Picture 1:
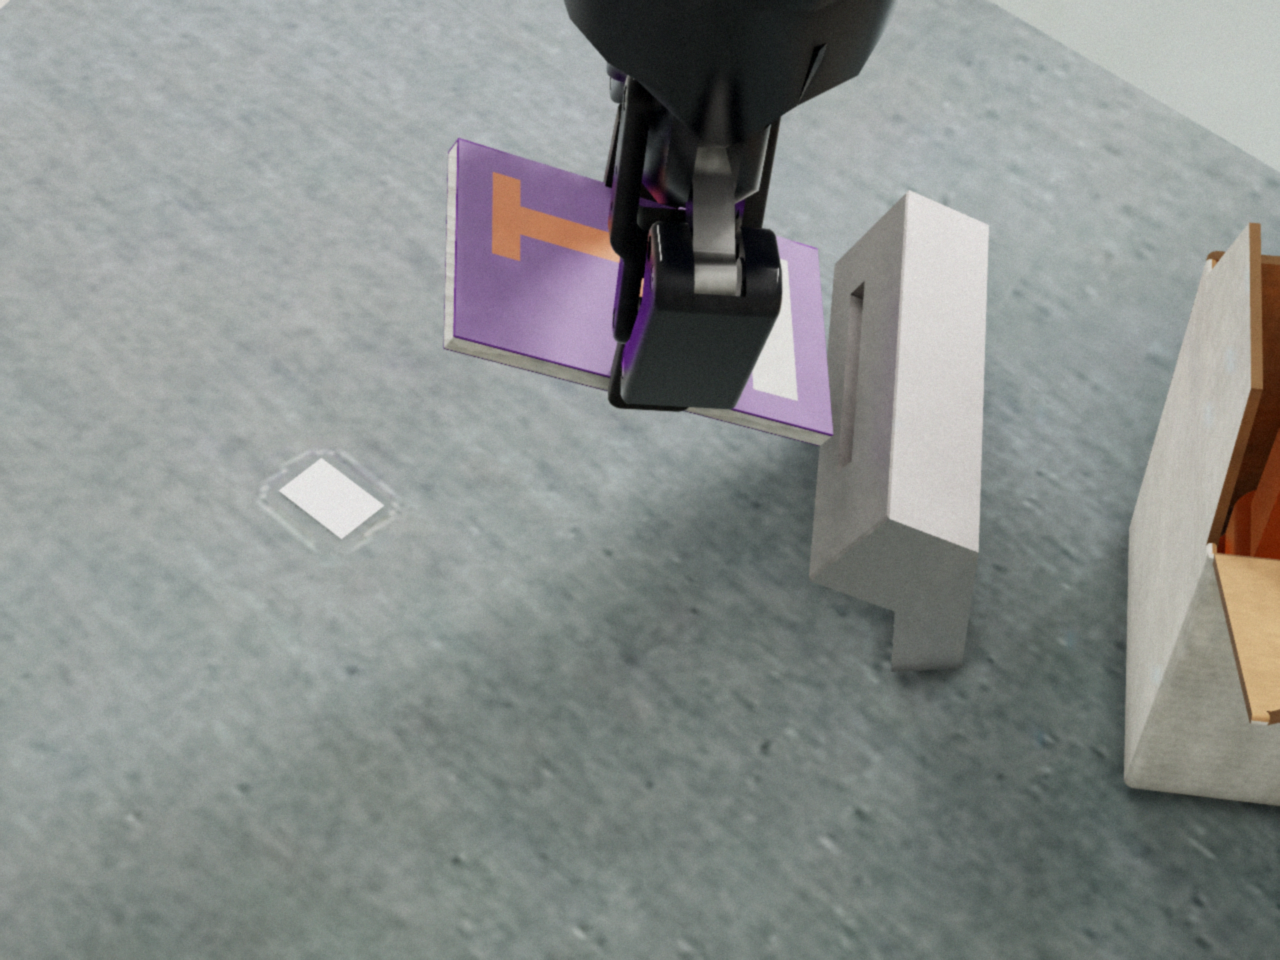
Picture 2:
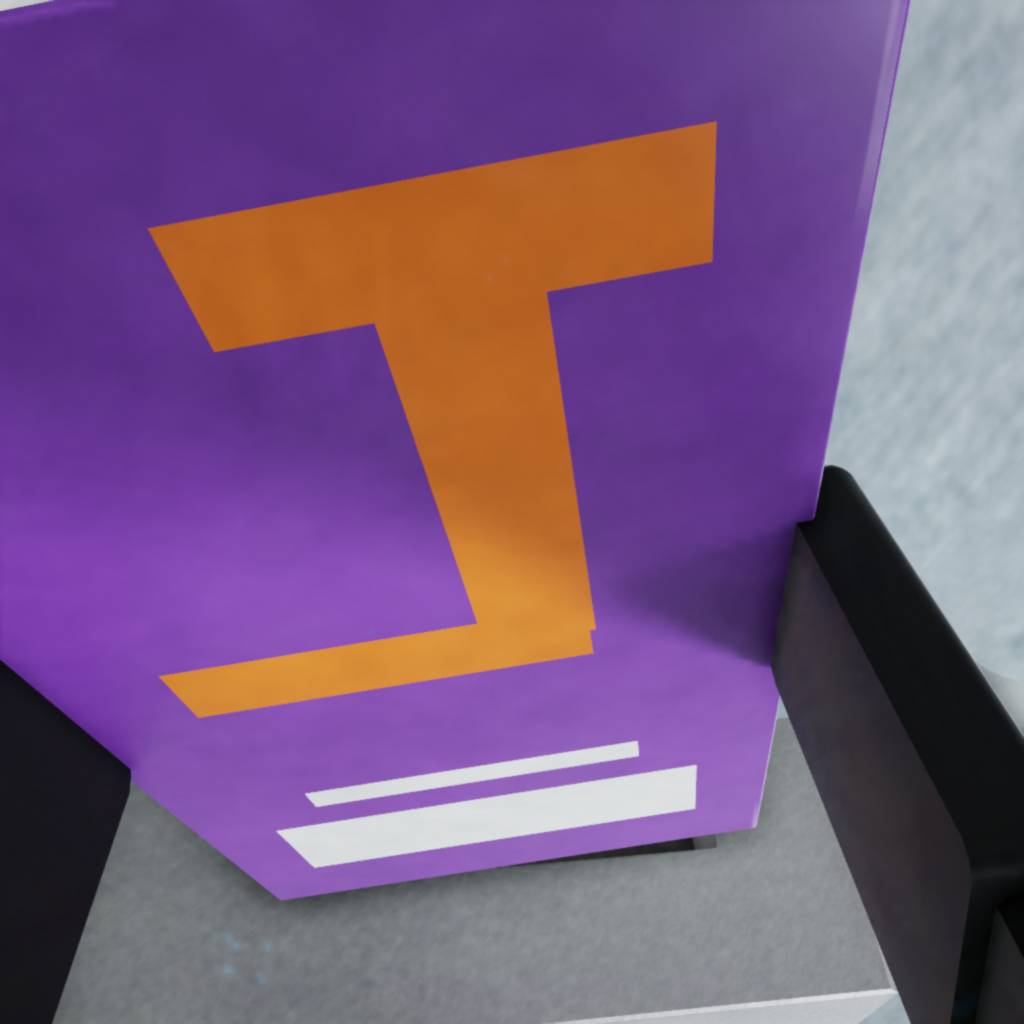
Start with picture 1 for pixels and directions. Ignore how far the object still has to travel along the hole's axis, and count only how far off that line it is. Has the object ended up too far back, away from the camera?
No
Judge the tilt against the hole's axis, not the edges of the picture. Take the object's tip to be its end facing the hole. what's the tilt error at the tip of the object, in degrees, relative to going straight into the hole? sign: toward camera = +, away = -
-7.2°
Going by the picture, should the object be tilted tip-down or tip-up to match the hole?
tip-down
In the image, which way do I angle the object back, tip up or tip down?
Tip down
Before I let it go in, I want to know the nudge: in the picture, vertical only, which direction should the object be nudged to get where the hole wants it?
Down
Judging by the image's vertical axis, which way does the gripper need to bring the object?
Down
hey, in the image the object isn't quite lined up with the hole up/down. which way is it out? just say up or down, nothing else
up
